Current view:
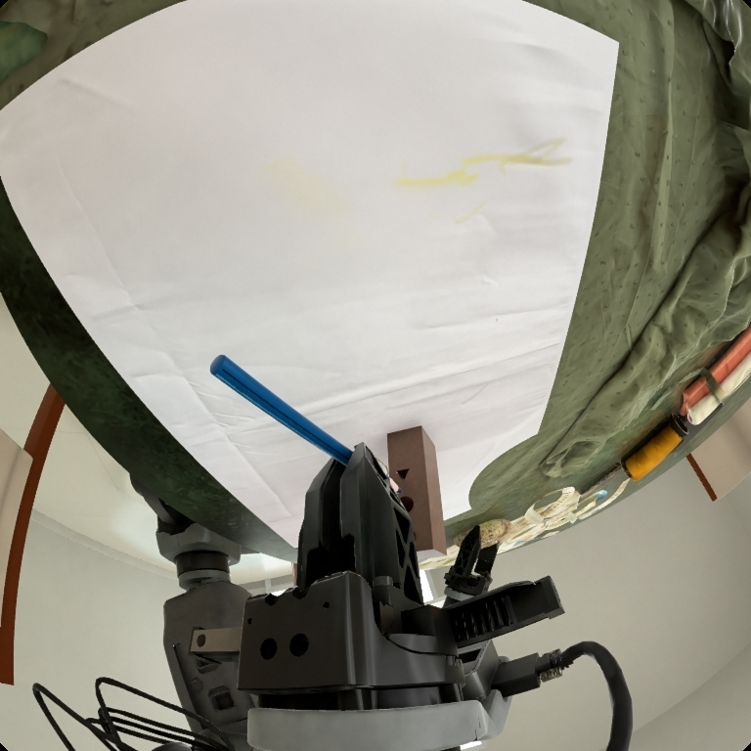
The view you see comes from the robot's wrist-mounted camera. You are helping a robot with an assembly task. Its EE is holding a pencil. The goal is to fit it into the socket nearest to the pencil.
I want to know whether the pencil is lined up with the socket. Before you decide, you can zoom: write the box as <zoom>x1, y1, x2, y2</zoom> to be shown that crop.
<zoom>360, 450, 460, 550</zoom>
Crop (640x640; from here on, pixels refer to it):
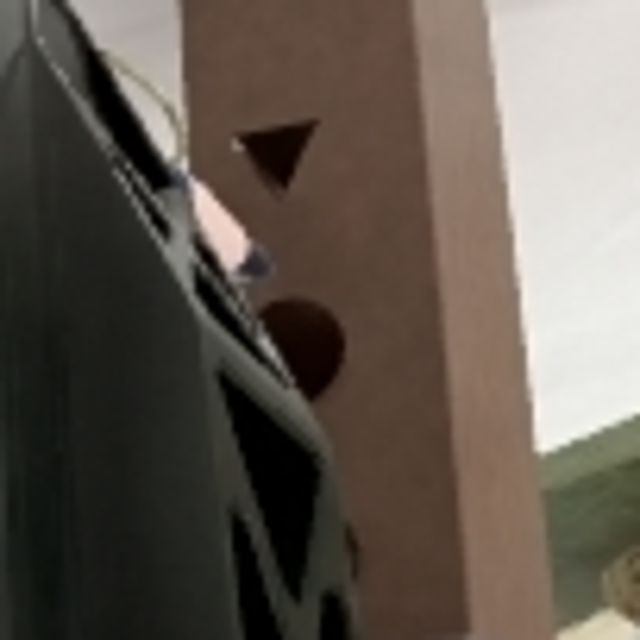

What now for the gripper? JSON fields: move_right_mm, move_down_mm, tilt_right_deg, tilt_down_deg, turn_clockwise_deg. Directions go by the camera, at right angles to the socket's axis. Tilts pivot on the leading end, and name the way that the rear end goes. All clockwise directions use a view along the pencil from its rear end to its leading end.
{"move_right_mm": -2.7, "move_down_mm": 3.2, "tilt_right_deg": 4, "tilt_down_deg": -1, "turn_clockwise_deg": 0}

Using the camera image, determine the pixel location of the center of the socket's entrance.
(289, 351)

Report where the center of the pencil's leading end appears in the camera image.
(263, 272)

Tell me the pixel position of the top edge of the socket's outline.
(287, 297)

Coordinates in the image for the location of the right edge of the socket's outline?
(345, 344)

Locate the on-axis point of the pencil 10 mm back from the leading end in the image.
(215, 241)

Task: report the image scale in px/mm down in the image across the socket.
10.2

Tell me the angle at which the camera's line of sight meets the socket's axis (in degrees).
24.5

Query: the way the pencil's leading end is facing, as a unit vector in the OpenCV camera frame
[0.46, 0.52, 0.72]

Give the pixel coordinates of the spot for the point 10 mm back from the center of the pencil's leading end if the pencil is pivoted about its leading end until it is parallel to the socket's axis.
(223, 238)

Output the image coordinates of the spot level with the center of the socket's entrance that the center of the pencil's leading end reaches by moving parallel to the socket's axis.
(315, 315)

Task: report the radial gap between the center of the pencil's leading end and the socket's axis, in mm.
4
